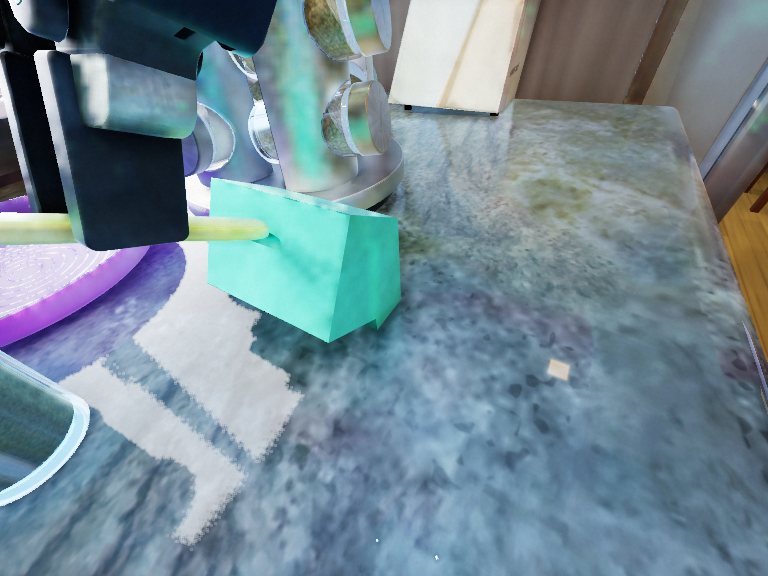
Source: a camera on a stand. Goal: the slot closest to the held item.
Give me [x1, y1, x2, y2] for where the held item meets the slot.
[20, 80, 460, 520]
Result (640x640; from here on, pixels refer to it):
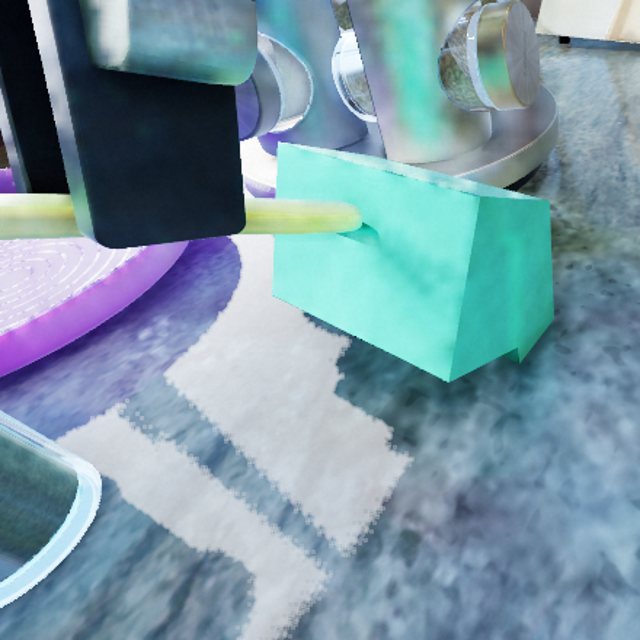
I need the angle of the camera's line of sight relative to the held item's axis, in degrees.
46.1
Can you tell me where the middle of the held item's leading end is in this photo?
(350, 212)
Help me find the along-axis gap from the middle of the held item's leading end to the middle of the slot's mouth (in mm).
2.9
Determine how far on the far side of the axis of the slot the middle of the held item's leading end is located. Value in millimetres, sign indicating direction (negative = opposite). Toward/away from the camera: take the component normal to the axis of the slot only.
-4.0
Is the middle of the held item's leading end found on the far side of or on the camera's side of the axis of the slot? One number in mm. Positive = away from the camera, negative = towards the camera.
-4.0
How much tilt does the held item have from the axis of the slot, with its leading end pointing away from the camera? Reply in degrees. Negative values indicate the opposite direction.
3.4
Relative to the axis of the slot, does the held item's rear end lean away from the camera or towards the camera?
towards
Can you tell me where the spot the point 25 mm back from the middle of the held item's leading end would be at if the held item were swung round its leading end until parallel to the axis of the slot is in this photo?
(261, 211)
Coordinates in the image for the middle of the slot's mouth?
(350, 228)
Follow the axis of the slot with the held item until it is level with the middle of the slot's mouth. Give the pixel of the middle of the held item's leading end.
(359, 212)
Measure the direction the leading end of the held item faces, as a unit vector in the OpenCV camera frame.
[0.42, -0.19, 0.89]
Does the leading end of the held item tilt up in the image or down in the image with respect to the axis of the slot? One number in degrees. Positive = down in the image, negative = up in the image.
-1.2
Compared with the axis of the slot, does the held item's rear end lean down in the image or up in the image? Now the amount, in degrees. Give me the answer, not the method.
1.2° down
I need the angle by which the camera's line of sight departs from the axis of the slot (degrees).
49.7
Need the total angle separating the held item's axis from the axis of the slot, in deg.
3.6
